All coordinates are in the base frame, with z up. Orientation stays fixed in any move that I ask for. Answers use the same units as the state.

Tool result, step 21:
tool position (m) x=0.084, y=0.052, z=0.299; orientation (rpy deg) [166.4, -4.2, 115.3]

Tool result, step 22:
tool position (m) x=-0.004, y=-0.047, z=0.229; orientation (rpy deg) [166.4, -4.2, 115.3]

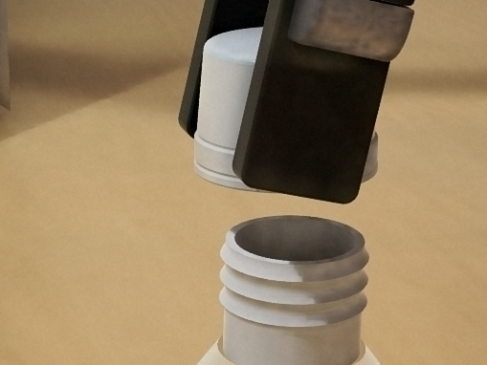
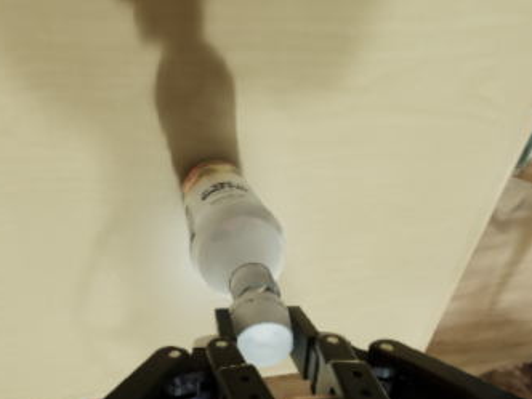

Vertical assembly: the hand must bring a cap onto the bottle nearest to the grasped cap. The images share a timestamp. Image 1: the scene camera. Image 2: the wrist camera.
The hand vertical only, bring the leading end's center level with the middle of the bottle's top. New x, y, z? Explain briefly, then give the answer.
Now at x=-0.004, y=-0.047, z=0.229
Move by x=0.000, y=0.000, z=-0.012
x: -0.004 + 0.000 = -0.004
y: -0.047 + 0.000 = -0.047
z: 0.229 - 0.012 = 0.217
Final answer: x=-0.004, y=-0.047, z=0.217

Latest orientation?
[166.4, -4.2, 115.3]

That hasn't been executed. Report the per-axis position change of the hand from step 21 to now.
x=-0.088, y=-0.099, z=-0.070
